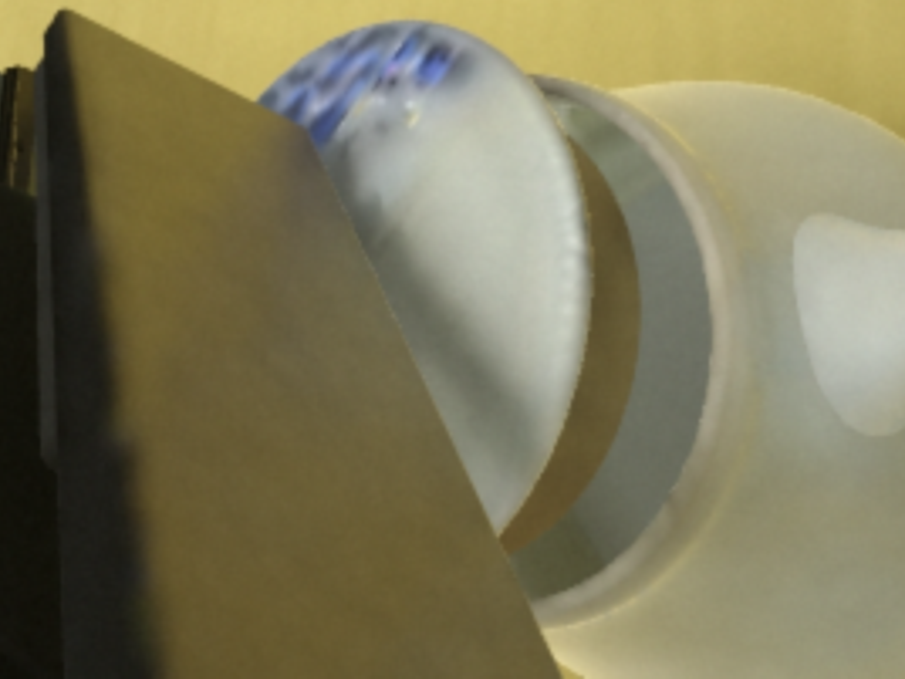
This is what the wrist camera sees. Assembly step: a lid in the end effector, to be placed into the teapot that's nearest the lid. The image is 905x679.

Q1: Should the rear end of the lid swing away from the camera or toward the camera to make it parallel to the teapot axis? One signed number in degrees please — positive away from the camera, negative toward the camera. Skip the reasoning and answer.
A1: -4
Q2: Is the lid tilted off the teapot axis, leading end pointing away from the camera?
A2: no
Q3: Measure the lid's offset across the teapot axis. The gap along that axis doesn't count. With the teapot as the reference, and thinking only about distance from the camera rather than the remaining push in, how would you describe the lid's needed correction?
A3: Closer to the camera
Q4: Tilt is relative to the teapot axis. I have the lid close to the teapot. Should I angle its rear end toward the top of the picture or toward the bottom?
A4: Bottom
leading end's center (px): (444, 324)
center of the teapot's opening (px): (472, 330)
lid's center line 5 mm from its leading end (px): (414, 315)
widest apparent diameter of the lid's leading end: 469 px
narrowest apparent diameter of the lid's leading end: 347 px
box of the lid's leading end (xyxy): [292, 105, 643, 571]
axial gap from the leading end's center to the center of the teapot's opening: 3.9 mm
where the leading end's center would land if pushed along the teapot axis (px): (465, 329)
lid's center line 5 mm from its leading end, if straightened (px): (416, 317)
